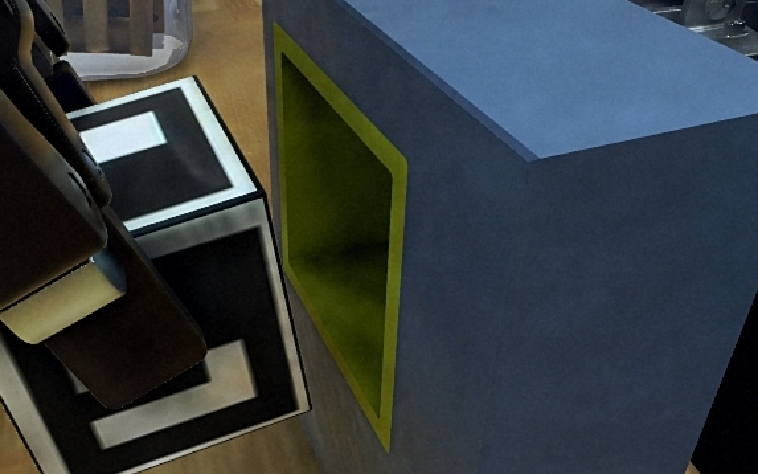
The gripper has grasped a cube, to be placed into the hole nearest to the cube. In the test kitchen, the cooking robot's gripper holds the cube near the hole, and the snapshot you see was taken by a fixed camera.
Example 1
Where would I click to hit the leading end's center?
[253, 236]

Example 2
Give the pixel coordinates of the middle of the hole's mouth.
[328, 229]

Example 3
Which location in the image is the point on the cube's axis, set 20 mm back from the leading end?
[166, 265]

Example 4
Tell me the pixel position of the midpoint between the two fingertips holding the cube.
[143, 290]

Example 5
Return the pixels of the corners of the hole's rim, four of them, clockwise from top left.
[280, 49], [392, 174], [379, 421], [288, 263]

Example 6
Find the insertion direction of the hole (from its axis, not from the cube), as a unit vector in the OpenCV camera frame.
[0.95, -0.21, 0.23]

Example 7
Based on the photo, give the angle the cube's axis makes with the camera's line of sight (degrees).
83 degrees

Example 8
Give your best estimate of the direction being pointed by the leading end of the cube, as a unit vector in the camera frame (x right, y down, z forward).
[0.94, -0.31, 0.14]

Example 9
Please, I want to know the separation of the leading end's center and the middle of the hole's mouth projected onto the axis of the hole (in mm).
15 mm

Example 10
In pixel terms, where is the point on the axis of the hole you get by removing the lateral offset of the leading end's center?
[263, 243]

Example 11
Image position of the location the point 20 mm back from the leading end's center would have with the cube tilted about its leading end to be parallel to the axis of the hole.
[164, 256]

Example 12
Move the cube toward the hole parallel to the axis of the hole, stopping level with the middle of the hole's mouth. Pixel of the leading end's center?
[316, 223]

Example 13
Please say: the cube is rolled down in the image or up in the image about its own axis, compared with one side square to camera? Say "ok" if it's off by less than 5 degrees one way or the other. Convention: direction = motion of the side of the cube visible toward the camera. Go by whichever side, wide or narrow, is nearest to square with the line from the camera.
Down

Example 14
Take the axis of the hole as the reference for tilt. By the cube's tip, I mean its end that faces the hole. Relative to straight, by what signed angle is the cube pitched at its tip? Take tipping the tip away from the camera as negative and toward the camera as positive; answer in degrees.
+5°

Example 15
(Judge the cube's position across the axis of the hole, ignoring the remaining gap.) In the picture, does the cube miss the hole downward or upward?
It misses upward in the picture.

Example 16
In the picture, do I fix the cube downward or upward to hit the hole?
Fix it downward in the picture.

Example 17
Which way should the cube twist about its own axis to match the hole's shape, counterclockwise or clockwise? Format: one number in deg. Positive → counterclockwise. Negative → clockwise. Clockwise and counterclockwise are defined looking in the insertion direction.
-1

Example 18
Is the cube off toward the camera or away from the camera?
away from the camera

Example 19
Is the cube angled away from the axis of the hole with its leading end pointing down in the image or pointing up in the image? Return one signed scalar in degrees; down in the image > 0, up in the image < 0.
-6

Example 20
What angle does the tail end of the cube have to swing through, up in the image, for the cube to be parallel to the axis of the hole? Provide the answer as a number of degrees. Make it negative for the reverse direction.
6
